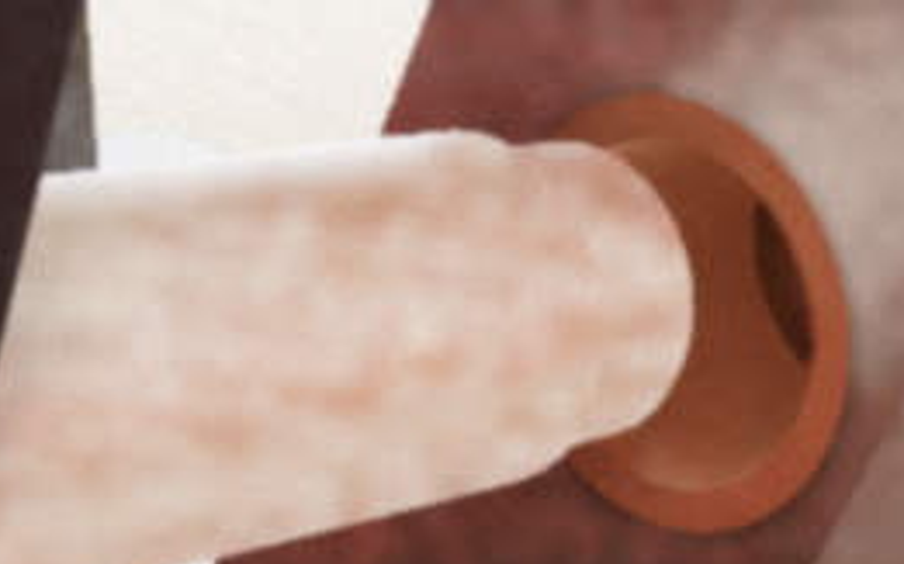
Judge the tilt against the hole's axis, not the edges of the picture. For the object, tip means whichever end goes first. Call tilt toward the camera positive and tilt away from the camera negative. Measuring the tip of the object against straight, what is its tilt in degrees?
+2°

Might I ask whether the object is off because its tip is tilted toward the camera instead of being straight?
Yes

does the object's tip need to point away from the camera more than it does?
yes

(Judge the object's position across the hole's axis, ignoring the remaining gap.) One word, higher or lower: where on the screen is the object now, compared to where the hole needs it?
higher

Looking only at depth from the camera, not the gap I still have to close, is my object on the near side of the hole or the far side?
It's on the near side.

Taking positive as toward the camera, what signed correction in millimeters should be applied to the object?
-1.2 mm

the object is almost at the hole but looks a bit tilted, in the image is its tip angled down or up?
its tip is angled down.
